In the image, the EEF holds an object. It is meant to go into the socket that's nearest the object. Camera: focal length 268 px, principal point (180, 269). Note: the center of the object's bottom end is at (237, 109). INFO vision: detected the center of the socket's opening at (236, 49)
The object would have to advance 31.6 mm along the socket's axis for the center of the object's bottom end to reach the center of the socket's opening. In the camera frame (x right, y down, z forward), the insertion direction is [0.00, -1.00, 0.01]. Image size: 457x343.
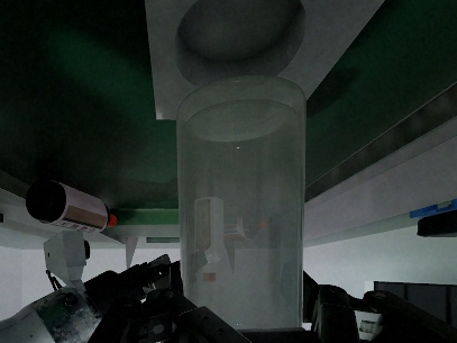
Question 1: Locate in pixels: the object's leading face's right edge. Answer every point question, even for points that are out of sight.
(302, 100)
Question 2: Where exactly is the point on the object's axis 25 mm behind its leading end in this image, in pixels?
(237, 158)
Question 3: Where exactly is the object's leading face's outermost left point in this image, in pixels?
(177, 117)
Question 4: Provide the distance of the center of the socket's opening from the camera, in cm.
18.7 cm
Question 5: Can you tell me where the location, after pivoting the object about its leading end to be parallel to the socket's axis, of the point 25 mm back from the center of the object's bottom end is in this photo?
(237, 156)
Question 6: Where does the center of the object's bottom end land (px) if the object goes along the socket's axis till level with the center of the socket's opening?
(236, 50)
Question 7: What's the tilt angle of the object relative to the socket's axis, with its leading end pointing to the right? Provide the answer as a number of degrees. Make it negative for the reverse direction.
0
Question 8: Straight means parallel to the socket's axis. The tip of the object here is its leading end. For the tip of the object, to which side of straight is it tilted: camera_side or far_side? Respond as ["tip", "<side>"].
["tip", "camera_side"]
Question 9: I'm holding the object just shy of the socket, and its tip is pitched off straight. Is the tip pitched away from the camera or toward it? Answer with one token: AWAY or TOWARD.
TOWARD
